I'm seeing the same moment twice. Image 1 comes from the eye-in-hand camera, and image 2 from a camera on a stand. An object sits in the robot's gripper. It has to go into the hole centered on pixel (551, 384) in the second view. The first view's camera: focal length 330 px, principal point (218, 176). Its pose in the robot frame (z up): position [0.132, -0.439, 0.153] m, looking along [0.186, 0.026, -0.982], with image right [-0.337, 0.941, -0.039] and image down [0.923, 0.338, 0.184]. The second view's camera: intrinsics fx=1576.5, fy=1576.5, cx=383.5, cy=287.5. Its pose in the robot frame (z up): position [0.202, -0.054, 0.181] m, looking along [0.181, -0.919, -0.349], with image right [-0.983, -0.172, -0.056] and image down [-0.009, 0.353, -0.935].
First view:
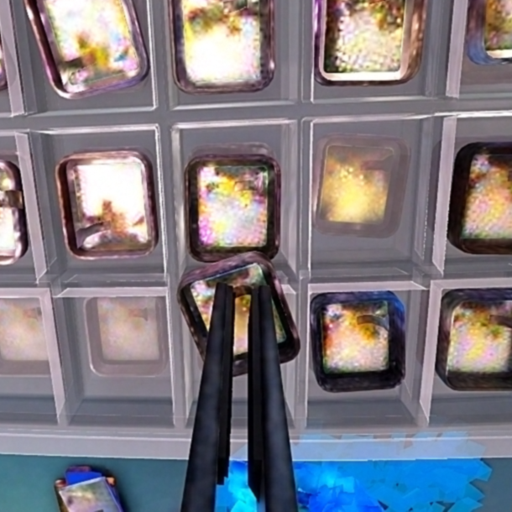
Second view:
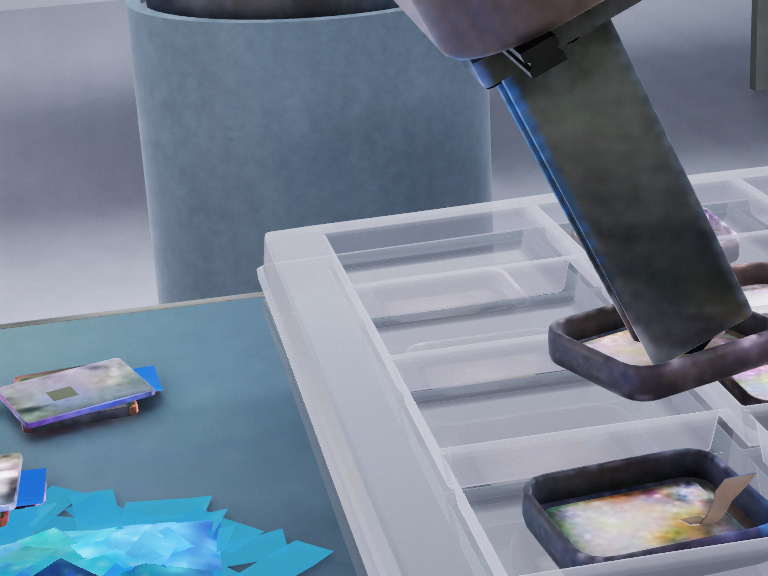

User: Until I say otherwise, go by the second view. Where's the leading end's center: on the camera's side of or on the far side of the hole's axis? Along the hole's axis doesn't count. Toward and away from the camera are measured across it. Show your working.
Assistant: The second view: leading end at (662, 360), hole at (551, 384)
The first view: leading end at (238, 308), hole at (239, 363)
Let g be the gap along the axis, d the offset away from the second view's camera, and s the offset to the right in the second view
s ≈ 26.5 mm
In the second view it looks 5.4 mm out along the axis: 0.91 g + 0.41 d - 0.02 s = 5.4
In the first view it looks 0.5 mm across the axis (right is positive): -0.94 d + 0.33 s = 0.5
Solving: g = 2.6 mm, d = 8.8 mm
Answer: Far side
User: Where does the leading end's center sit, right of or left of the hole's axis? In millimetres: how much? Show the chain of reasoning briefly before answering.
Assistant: Leading end at (662, 360), hole at (551, 384)
Gap along the axis ≈ 2.4 mm
Pushed straight in, it lands at (662, 369)
Its miss has a component of 111.4 px right
Scale that way ≈ 4.21 px/mm
Offset = 111.4 / 4.21 = 26.5 mm
Answer: 26.5 mm right
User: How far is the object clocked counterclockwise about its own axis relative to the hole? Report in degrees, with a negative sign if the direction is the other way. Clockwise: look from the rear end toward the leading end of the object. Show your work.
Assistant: Across its leading end, its midline runs from (586, 383) to (734, 337)
Matched to the hole, that would run from (571, 372) to (751, 347)
So it's rolled about 19° counterclockwise
Answer: 19
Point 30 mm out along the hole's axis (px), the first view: (241, 427)
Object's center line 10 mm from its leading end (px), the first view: (238, 323)
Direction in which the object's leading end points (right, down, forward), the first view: [0.06, -0.19, 0.98]
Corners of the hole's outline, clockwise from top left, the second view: (394, 362), (646, 329), (722, 407), (439, 447)
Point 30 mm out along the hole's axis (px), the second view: (548, 266)
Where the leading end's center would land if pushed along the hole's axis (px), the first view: (238, 305)
